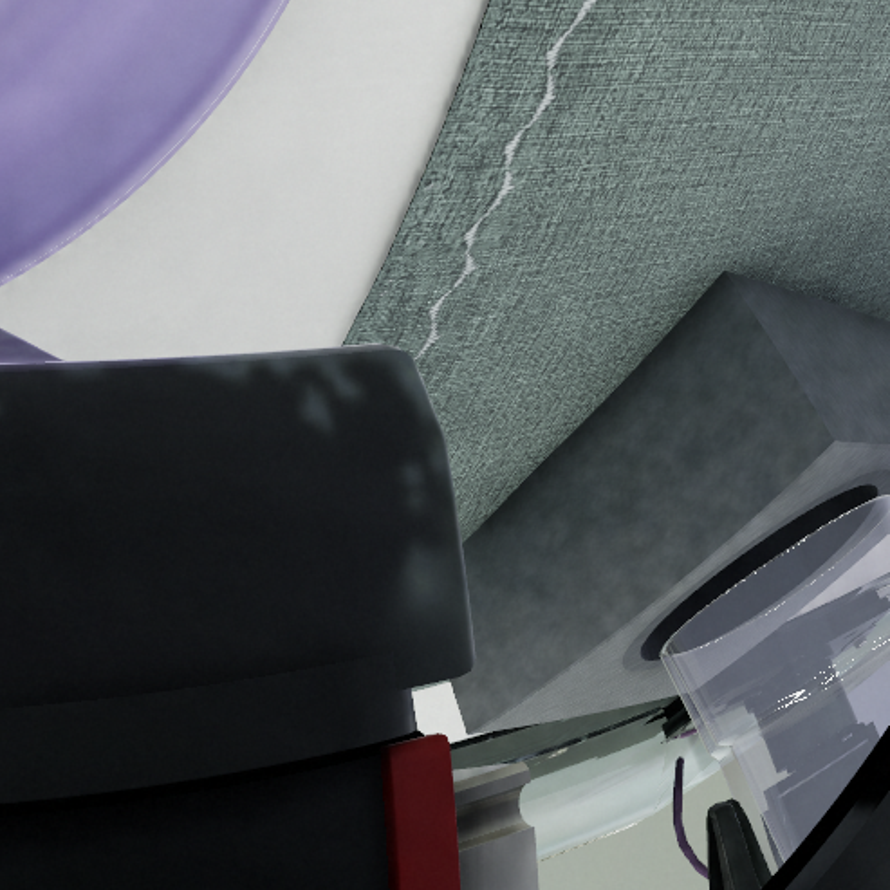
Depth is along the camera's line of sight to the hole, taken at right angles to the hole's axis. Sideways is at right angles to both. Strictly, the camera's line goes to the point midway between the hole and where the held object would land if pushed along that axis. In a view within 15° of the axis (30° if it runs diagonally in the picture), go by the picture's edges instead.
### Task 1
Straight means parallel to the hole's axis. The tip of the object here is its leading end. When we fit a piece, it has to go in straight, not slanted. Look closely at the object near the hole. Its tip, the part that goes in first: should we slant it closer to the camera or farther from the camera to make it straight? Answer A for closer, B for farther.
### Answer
B

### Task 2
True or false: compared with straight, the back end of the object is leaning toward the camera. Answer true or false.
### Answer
false

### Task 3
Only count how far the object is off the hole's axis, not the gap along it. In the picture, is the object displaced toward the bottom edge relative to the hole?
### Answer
No

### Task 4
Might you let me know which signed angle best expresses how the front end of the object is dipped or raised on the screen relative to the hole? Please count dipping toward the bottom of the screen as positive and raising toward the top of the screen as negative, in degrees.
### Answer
-2°

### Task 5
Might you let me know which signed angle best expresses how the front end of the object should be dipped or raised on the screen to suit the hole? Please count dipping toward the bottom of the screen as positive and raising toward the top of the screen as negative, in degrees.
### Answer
+2°

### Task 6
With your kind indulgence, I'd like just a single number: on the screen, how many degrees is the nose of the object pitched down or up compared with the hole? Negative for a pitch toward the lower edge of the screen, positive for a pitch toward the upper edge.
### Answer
+2°
